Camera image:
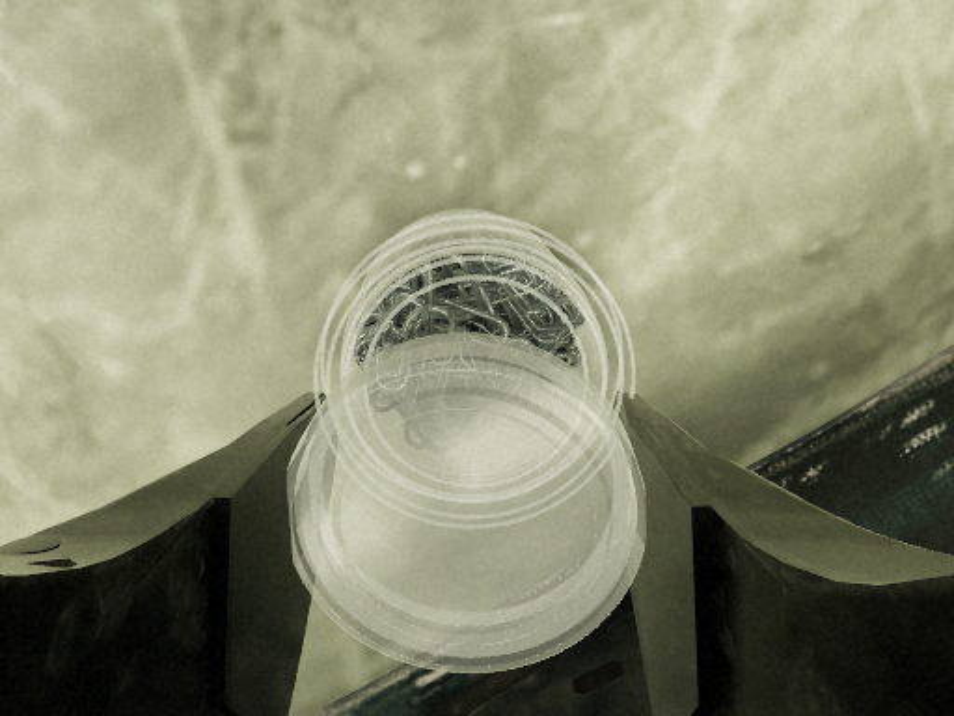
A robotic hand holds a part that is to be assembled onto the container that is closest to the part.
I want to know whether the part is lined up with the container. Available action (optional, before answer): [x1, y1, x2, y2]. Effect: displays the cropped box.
[160, 100, 740, 680]
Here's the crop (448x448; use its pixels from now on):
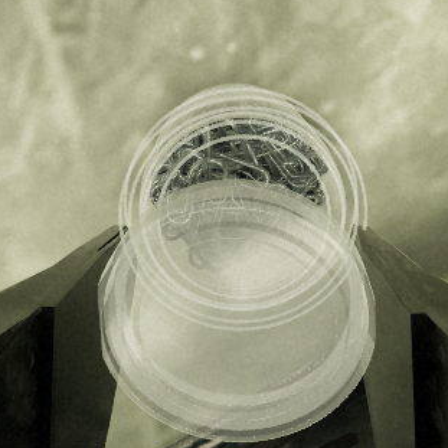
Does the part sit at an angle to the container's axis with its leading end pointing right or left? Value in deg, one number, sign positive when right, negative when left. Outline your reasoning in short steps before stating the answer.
Leading end at [237, 301]
10 mm back along its center line: [234, 325]
If it were straight, that would be at [239, 324]
The difference has a component of 4.9 px left
At about 4.77 px/mm, that's 4.9 / 4.77 = 1.0 mm
Its tail end leans asin(1.0 / 10) = 6° that way, so its leading end points right
So: 6
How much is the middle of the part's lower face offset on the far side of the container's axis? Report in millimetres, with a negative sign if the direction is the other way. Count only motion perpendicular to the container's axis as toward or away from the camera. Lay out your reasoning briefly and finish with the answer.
Leading end at [237, 301], container at [244, 221]
Gap along the axis ≈ 11.1 mm
Pushed straight on, it lands at [235, 279]
Its miss has a component of 56.0 px farther from the camera
Scale that way ≈ 3.82 px/mm
Offset = 56.0 / 3.82 = 14.7 mm
So: 14.7
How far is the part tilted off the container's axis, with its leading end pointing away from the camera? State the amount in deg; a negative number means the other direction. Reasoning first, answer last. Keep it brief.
If it were straight, the part would be seen about 29° from end-on
It's seen about 30° from end-on
Its tail end leans 30 - 29 = 1° farther from the camera, so its leading end points closer to the camera
So: -1
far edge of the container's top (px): [255, 312]
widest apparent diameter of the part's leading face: 260 px
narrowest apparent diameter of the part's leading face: 228 px
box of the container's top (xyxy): [141, 120, 345, 312]
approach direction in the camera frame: [-0.06, -0.31, 0.95]
